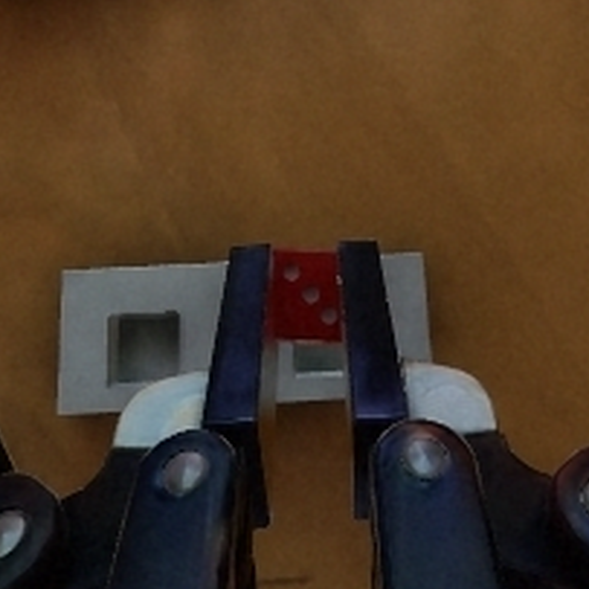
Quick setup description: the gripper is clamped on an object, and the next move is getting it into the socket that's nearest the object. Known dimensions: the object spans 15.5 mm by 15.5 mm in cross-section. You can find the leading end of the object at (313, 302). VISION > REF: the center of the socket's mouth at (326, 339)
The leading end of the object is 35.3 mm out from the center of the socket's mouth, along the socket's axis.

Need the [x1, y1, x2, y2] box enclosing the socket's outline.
[290, 301, 364, 379]
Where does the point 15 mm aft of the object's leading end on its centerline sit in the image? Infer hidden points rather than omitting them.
(310, 293)
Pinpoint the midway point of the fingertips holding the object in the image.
(307, 286)
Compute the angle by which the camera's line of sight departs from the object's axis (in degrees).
7 deg
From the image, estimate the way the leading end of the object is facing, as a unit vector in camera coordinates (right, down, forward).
[0.02, 0.36, 0.93]
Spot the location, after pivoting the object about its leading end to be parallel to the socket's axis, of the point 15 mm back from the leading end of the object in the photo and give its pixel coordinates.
(314, 306)
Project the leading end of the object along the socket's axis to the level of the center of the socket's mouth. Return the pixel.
(311, 296)
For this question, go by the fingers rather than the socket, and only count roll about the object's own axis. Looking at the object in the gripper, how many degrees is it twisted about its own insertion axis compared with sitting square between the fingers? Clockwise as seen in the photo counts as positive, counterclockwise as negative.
6°
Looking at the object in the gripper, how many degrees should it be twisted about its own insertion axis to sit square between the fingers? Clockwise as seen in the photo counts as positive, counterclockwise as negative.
-6°
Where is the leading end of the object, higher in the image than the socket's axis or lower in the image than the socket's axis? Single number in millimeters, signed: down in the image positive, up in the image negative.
-10.3
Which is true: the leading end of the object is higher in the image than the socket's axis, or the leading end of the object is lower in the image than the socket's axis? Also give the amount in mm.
higher, 10.3 mm
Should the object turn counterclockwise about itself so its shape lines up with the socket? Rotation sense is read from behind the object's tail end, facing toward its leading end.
yes
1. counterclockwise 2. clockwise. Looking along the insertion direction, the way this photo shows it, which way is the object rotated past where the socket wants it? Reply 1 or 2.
2
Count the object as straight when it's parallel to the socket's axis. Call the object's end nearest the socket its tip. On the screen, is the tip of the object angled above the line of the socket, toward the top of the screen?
No
